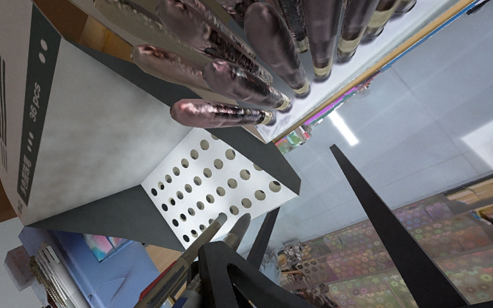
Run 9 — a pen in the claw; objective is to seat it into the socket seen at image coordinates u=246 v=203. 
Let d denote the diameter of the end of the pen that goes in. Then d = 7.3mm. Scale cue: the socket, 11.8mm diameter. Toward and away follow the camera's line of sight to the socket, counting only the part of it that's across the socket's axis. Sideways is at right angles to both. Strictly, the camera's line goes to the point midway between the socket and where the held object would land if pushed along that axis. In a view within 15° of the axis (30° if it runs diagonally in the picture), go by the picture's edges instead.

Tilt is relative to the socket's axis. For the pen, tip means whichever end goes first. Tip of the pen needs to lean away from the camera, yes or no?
No
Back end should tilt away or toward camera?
away
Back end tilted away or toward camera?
toward
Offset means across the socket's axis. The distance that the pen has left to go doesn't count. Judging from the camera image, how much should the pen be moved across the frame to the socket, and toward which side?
8 mm toward the left
